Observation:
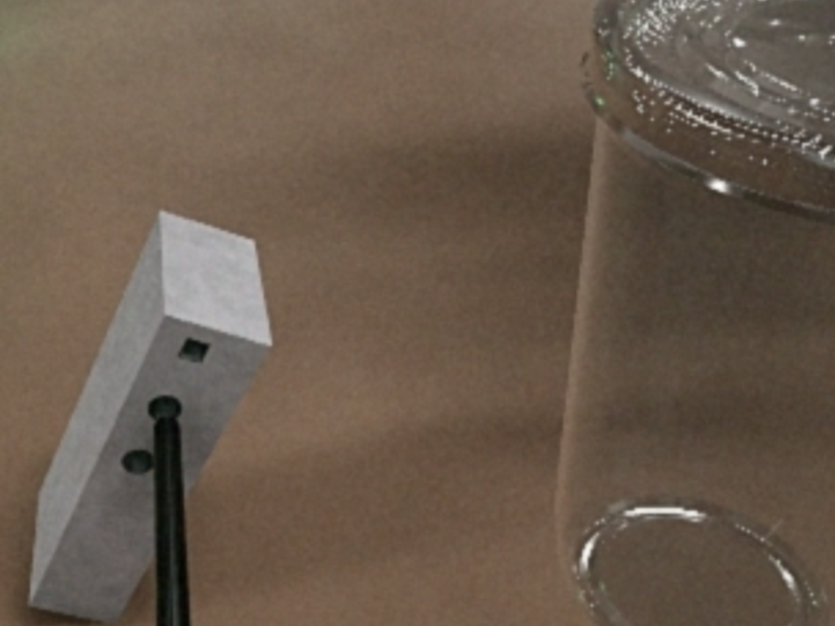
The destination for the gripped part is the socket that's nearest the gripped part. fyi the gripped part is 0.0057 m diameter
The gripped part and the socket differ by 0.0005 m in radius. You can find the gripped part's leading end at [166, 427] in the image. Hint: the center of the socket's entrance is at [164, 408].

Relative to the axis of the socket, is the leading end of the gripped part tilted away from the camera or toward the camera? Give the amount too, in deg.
8 deg away
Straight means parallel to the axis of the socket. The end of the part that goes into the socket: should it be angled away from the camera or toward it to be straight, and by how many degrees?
Toward the camera, 8°
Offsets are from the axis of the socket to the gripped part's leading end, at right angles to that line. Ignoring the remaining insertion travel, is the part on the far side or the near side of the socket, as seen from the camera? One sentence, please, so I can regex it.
It is on the far side.
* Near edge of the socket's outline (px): [164, 396]
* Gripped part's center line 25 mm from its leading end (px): [169, 499]
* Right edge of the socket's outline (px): [180, 408]
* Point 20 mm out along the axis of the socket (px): [167, 475]
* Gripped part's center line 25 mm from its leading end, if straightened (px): [170, 513]
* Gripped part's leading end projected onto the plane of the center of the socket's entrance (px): [166, 421]
